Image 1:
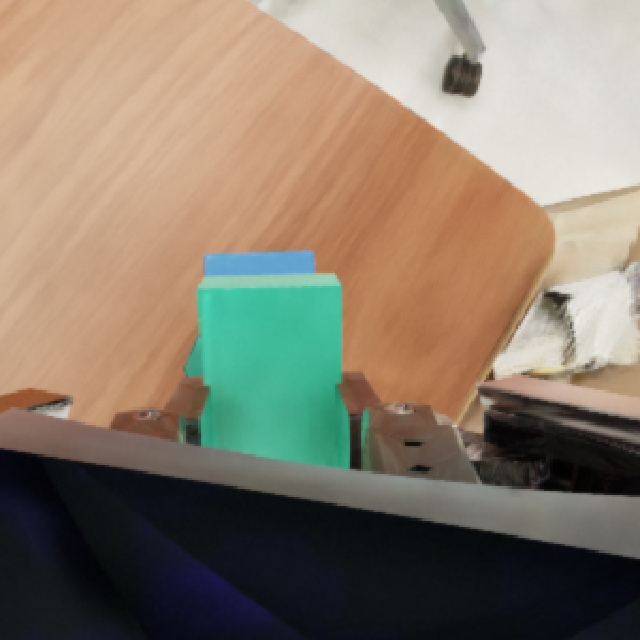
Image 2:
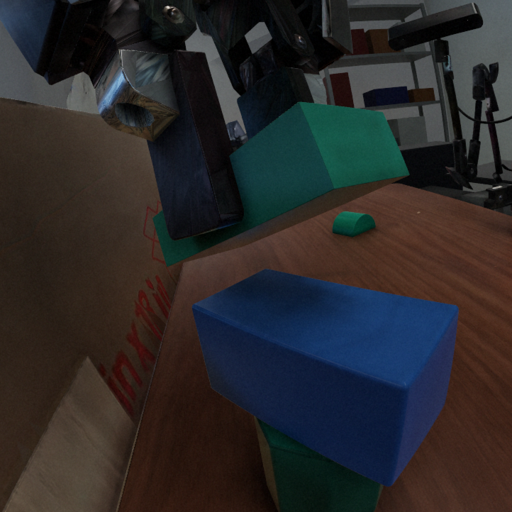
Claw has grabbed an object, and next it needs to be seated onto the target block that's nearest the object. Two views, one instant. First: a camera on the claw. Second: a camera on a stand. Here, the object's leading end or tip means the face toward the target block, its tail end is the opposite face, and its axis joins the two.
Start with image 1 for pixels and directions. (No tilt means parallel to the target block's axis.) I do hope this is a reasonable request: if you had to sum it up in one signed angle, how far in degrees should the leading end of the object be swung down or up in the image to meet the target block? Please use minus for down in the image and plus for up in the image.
-21°
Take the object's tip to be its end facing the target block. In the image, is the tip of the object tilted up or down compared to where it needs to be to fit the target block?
up
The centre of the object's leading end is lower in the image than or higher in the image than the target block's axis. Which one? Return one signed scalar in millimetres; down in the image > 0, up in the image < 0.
10.6
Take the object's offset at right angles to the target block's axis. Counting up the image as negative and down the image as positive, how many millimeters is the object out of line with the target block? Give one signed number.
+10.6 mm
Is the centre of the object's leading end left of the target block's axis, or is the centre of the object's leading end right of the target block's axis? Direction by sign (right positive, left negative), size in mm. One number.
0.1
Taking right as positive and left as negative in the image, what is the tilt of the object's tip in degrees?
5°
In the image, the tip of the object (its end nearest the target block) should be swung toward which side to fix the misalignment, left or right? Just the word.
left
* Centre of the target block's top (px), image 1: (264, 367)
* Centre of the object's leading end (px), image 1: (272, 408)
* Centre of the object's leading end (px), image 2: (272, 228)
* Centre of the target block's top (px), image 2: (314, 308)
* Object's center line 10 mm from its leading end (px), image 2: (258, 188)
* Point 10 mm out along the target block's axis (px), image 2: (310, 268)
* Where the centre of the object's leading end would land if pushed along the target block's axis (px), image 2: (281, 298)
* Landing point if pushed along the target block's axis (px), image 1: (265, 409)
